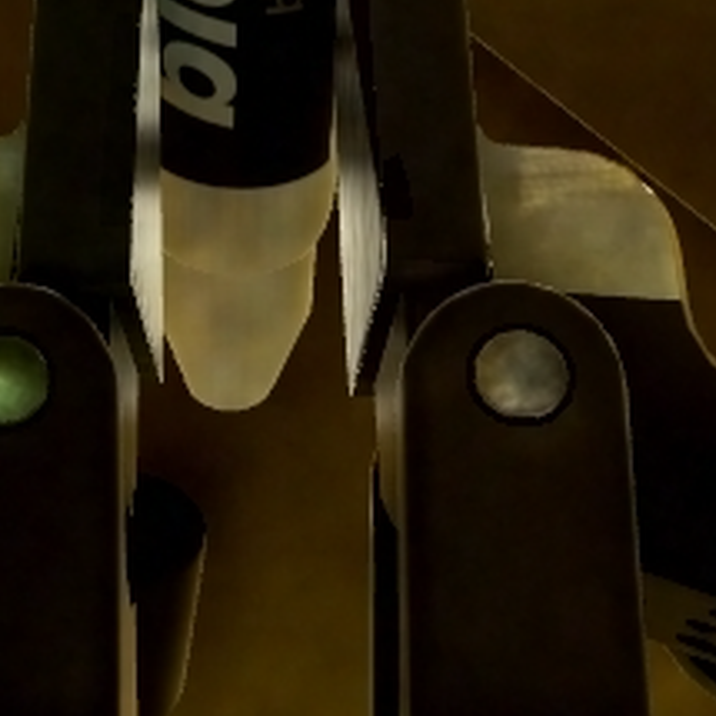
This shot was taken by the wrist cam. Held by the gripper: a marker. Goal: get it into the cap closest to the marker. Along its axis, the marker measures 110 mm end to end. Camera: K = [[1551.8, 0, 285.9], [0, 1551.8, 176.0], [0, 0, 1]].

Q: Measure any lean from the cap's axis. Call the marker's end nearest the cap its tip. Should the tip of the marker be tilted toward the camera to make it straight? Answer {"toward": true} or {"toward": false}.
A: {"toward": true}

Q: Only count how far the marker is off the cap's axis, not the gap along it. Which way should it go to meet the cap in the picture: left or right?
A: Left

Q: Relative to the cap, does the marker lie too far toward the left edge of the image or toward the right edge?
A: It lies too far toward the right edge.

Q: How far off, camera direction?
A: 3.8 mm too close to the camera.

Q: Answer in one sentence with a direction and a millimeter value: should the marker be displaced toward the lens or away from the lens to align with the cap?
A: It should be displaced 3.8 mm away from the lens.

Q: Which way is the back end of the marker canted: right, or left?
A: It's canted left.

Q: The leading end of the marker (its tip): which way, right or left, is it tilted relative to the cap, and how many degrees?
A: Right, 10°
